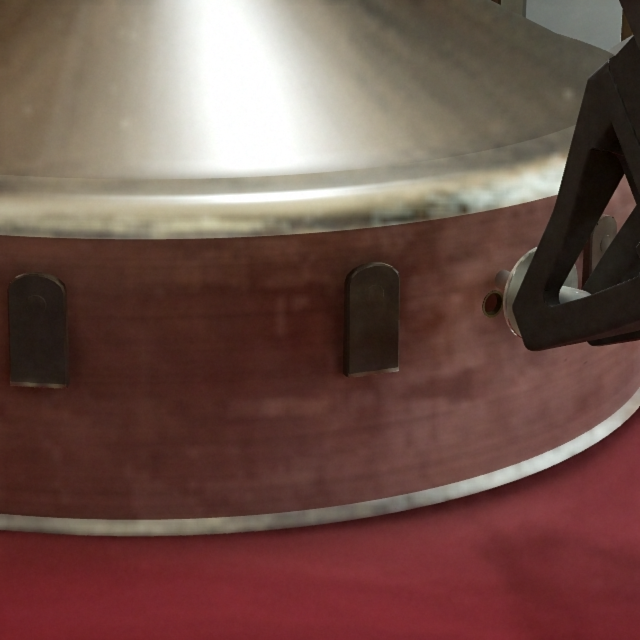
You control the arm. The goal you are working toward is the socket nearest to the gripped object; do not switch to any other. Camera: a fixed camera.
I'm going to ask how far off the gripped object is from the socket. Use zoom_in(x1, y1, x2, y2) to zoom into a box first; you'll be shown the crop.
zoom_in(460, 190, 600, 330)
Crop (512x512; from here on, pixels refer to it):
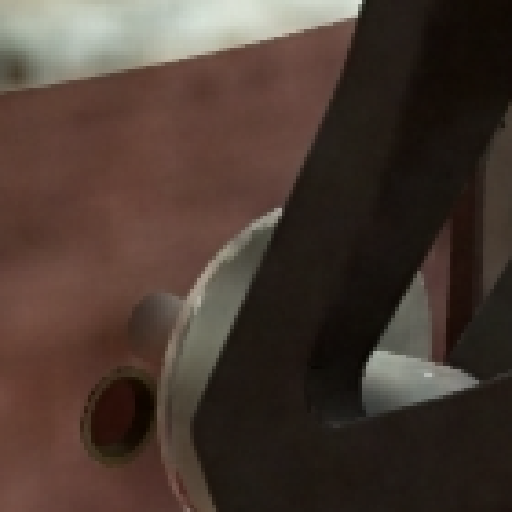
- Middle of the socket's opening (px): [123, 417]
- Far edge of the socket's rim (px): [149, 427]
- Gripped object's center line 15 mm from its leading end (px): [287, 373]
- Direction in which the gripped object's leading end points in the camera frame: [-0.60, -0.25, 0.76]
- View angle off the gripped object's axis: 45 degrees
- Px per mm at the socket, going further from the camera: 9.1
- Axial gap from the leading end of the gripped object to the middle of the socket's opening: 1 mm
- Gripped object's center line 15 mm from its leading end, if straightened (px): [287, 375]
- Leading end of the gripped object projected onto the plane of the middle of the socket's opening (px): [143, 323]
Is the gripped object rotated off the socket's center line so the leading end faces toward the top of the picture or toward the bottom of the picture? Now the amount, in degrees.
0 degrees
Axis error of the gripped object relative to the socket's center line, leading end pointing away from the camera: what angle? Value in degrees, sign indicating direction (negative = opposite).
1
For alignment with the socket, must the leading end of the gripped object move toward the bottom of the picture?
Yes
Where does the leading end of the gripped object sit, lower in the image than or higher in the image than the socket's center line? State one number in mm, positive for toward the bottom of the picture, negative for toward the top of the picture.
-7
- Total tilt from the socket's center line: 1 degree
